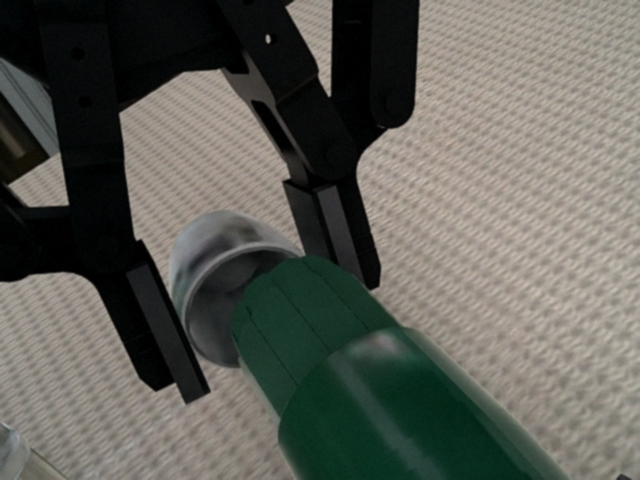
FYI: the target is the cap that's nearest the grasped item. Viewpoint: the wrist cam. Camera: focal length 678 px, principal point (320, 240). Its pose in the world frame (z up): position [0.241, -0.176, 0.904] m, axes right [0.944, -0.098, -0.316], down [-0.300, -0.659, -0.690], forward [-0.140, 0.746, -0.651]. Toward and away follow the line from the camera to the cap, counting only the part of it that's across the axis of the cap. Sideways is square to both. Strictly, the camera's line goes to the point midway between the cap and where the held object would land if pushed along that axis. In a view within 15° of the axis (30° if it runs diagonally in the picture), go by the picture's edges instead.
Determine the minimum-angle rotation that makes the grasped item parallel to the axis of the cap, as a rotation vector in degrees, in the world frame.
[-8, -4, -2]
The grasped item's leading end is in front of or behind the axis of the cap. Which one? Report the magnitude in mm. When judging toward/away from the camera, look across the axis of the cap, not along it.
in front, 9.8 mm
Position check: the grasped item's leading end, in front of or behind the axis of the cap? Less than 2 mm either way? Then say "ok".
in front
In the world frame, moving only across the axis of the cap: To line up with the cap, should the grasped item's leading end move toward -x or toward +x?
-x
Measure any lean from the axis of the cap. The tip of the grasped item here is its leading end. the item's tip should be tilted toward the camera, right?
no
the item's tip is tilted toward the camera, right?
yes
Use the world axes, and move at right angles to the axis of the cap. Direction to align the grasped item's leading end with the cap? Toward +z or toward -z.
-z
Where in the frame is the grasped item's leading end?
(289, 308)
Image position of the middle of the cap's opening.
(254, 309)
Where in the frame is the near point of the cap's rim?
(221, 263)
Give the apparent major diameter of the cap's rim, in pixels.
132 px
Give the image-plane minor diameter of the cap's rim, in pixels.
105 px
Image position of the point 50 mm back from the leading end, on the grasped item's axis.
(416, 472)
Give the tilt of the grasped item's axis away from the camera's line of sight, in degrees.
47°
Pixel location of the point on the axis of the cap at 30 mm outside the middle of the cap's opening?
(296, 375)
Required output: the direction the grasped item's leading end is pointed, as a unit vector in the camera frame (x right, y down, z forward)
[-0.48, -0.51, 0.71]
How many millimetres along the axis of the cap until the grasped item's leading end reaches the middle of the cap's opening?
20.9 mm
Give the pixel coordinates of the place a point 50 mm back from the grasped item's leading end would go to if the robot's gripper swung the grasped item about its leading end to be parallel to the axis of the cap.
(396, 455)
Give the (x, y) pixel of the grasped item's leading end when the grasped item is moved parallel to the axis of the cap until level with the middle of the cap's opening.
(259, 267)
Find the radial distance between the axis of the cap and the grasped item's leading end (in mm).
12.1 mm
